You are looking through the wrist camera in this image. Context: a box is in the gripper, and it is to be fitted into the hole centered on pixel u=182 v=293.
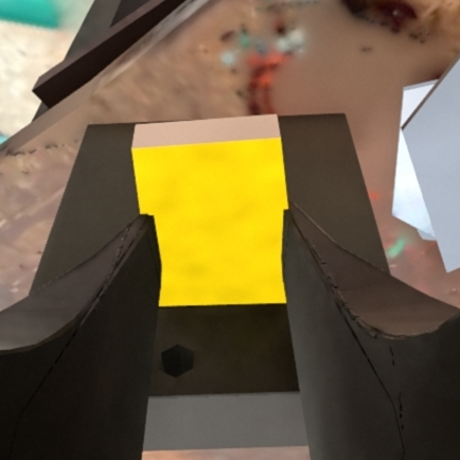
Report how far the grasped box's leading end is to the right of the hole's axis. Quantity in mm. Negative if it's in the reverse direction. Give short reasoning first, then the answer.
Leading end at [225, 290], hole at [182, 293]
Gap along the axis ≈ 2.3 mm
Pushed straight in, it lands at [225, 296]
Its miss has a component of 42.7 px right
Scale that way ≈ 3.74 px/mm
Offset = 42.7 / 3.74 = 11.4 mm
=> +11.4

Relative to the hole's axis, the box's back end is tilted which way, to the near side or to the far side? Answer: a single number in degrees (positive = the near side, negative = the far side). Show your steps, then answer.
Leading end at [225, 290]
50 mm back along its center line: [225, 137]
If it were straight, that would be at [211, 135]
The difference has a component of 4.1 px to the near side
At about 2.61 px/mm, that's 4.1 / 2.61 = 1.6 mm
Its back end leans asin(1.6 / 50) = 2° that way, so its leading end points to the far side
=> +2

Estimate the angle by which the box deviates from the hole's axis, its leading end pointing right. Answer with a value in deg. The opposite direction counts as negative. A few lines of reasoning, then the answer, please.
Leading end at [225, 290]
50 mm back along its center line: [225, 137]
If it were straight, that would be at [211, 135]
The difference has a component of 12.9 px right
At about 4.6 px/mm, that's 12.9 / 4.6 = 2.8 mm
Its back end leans asin(2.8 / 50) = 3° that way, so its leading end points left
=> -3

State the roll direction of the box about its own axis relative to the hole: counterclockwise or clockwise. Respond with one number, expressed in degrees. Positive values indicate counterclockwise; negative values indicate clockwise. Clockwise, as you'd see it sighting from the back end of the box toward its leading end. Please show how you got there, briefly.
Across its leading end, its midline runs from [153, 292] to [296, 289]
Matched to the hole, that would run from [153, 290] to [296, 291]
So it's rolled about 2° counterclockwise
=> +2

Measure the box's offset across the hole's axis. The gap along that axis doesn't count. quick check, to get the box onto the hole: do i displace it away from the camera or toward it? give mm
away from the camera, 3.2 mm

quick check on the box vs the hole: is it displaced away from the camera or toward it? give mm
toward the camera, 3.2 mm

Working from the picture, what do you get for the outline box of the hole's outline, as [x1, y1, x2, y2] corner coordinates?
[108, 277, 254, 310]

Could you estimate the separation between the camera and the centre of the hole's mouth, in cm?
17.1 cm

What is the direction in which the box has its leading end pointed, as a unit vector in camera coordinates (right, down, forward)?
[-0.01, 0.80, 0.59]

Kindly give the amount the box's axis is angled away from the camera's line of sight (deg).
40 degrees

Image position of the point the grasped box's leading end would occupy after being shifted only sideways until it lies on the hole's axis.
[181, 287]
